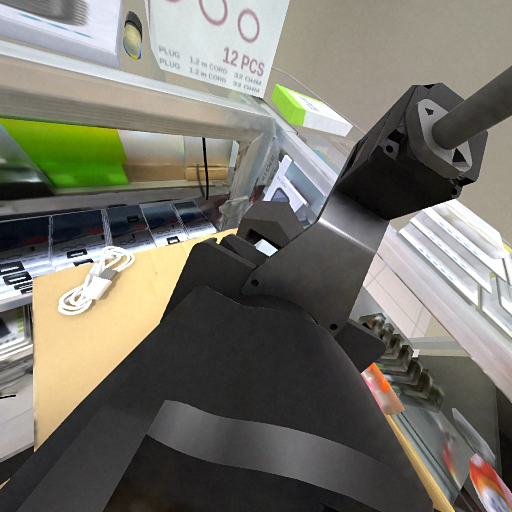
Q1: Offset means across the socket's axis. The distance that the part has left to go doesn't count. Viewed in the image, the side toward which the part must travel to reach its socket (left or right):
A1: Left
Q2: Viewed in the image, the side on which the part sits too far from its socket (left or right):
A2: Right
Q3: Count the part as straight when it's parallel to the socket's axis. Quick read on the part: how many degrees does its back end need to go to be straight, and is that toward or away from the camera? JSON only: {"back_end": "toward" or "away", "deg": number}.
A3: {"back_end": "toward", "deg": 10}
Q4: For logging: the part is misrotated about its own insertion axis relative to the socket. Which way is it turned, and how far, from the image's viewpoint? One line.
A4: clockwise 13 degrees
